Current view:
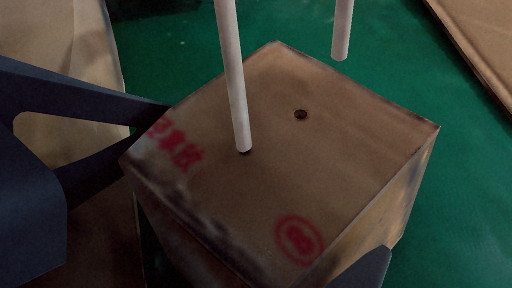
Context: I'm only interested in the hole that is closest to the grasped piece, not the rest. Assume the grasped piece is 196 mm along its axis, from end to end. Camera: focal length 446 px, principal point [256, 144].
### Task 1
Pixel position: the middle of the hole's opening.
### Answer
[300, 114]
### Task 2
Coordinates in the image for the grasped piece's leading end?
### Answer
[338, 57]
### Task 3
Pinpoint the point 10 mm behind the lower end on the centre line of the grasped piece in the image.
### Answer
[342, 28]
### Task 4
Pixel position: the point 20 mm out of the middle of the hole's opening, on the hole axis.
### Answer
[303, 66]
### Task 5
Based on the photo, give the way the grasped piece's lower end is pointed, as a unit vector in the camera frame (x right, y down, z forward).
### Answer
[0.05, 0.66, 0.75]
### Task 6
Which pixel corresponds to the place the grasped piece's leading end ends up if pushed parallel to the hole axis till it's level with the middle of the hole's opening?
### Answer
[331, 111]
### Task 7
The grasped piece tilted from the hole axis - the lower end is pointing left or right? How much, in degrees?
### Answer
1° right
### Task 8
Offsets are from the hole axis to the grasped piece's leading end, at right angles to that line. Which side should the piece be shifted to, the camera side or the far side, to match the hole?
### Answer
The camera side, 2 mm.
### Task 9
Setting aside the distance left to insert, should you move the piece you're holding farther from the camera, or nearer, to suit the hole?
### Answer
Nearer
